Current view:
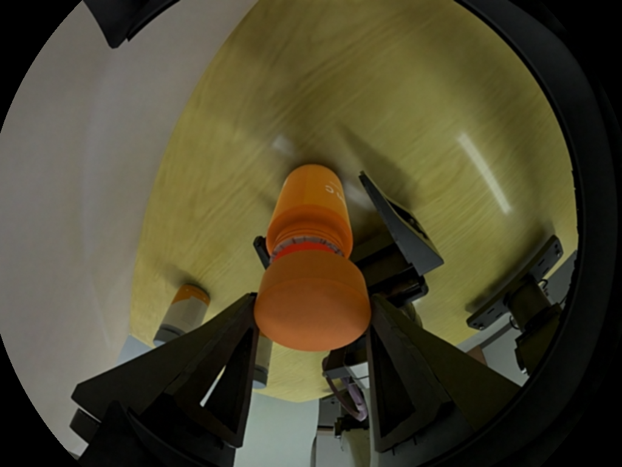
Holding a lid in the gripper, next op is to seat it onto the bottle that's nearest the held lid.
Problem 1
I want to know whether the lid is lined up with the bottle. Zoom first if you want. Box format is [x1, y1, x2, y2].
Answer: [220, 160, 400, 340]
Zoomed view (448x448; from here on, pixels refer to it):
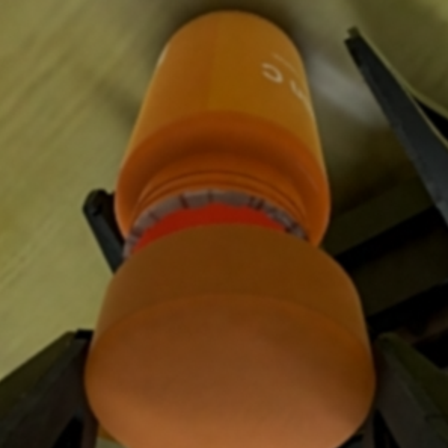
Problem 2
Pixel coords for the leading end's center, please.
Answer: (231, 331)
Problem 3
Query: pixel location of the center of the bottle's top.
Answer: (218, 269)
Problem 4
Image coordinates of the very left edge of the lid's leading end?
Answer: (102, 322)
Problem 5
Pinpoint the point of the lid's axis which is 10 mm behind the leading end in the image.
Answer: (230, 370)
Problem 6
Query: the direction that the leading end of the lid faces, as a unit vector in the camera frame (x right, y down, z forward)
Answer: [0.02, -0.49, 0.87]
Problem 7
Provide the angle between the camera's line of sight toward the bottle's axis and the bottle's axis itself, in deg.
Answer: 44°
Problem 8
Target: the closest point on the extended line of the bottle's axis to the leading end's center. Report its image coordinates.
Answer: (214, 324)
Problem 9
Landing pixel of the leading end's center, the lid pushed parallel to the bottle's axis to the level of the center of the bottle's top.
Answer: (233, 275)
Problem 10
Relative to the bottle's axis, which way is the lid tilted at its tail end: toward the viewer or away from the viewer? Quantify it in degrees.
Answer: Toward, 5°
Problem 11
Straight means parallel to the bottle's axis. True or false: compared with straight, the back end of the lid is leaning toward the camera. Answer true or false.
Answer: true
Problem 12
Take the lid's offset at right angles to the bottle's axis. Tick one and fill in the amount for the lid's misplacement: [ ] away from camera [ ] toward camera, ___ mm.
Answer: Away from camera, 2 mm
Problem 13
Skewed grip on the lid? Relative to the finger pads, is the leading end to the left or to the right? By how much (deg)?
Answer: 0°
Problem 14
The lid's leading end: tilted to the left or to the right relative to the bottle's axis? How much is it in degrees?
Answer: 0°
